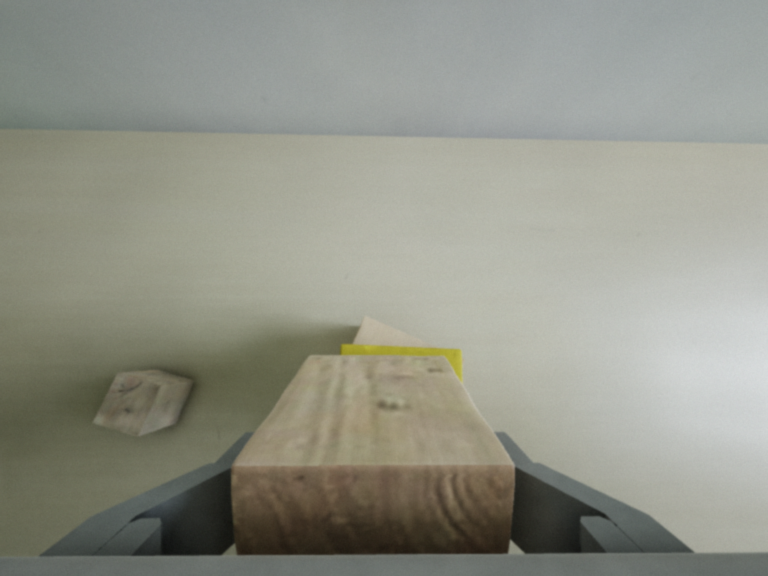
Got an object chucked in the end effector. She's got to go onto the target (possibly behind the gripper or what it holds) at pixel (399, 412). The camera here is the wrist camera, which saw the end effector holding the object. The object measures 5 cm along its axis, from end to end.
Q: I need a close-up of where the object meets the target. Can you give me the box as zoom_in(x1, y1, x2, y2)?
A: zoom_in(130, 246, 460, 576)
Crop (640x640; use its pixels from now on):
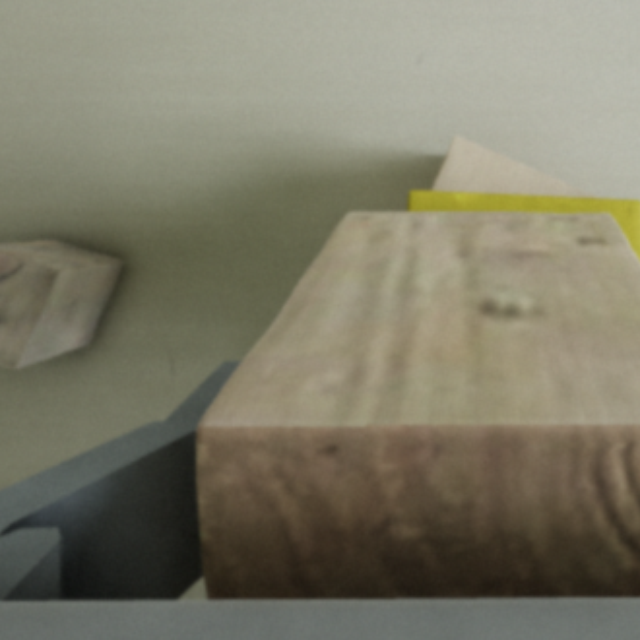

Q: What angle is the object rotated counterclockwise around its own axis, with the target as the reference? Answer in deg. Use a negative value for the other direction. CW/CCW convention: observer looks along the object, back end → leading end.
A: 2

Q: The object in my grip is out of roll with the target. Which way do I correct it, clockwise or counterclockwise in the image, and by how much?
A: Clockwise, by 2°.

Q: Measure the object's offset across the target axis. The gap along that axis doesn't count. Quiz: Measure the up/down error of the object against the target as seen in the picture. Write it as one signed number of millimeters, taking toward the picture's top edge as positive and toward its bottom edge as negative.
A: +3 mm

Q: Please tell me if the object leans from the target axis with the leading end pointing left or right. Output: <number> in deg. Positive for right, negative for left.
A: 1

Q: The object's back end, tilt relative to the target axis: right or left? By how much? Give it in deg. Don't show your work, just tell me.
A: 1° left

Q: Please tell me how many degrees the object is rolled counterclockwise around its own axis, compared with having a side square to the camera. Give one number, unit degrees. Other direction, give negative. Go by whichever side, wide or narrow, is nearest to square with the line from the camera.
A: 1

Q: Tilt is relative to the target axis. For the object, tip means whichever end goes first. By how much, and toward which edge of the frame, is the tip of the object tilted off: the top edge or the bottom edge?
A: 21° toward the top edge

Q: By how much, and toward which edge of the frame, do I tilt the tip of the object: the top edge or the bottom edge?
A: 21° toward the bottom edge

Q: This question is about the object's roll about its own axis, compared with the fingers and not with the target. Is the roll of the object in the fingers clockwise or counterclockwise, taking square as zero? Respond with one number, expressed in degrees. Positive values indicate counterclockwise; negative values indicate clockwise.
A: 0
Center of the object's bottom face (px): (478, 332)
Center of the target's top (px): (523, 322)
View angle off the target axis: 13°
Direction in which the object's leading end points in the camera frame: [-0.02, -0.12, 0.99]
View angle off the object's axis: 34°

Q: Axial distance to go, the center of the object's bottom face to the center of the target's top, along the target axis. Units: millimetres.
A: Can't tell exactly when looking along the axis: about 10 to 24 mm. A look from the side would help.
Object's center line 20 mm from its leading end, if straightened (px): (478, 364)
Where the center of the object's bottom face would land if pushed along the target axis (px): (478, 310)
